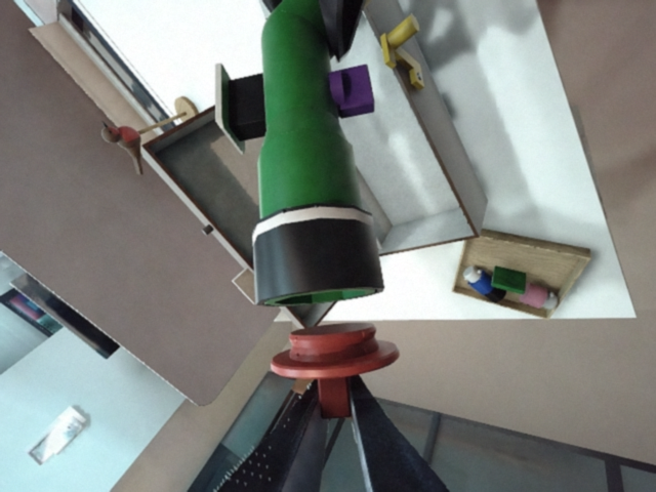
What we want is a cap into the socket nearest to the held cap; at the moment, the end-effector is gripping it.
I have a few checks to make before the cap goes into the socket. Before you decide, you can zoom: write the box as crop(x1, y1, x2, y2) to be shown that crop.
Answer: crop(240, 250, 420, 430)
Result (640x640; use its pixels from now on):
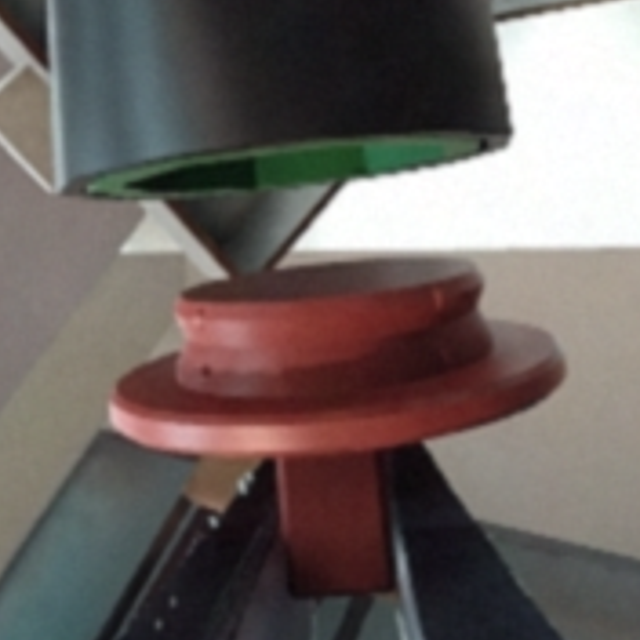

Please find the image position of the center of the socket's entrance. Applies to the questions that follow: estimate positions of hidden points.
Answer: [288, 171]

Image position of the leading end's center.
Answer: [328, 277]

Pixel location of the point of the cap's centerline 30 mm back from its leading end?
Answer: [352, 521]

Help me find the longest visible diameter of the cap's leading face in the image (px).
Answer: 311 px

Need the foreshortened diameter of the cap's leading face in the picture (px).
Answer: 37 px

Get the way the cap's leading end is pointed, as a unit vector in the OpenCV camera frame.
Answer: [-0.10, -0.98, 0.17]

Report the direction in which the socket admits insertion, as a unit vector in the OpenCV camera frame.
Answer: [-0.11, -0.95, 0.28]

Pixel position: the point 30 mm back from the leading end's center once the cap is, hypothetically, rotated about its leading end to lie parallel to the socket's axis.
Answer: [356, 528]

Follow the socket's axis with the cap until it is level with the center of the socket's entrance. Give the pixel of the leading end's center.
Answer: [315, 167]

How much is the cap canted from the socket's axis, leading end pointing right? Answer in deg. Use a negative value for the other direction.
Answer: 1

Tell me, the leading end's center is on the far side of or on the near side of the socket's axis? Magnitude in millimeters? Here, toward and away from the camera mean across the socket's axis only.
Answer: Hard to tell from this view: somewhere between 13 mm to the near side and 8 mm to the far side. I'd look again from closer, or from another side.

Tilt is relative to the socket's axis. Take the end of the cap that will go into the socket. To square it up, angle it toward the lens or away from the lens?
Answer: Away from the lens

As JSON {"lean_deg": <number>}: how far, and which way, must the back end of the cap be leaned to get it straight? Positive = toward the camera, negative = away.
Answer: {"lean_deg": 6}

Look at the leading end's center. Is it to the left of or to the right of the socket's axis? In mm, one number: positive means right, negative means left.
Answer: 4

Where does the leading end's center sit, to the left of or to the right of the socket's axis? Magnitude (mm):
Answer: right, 4 mm
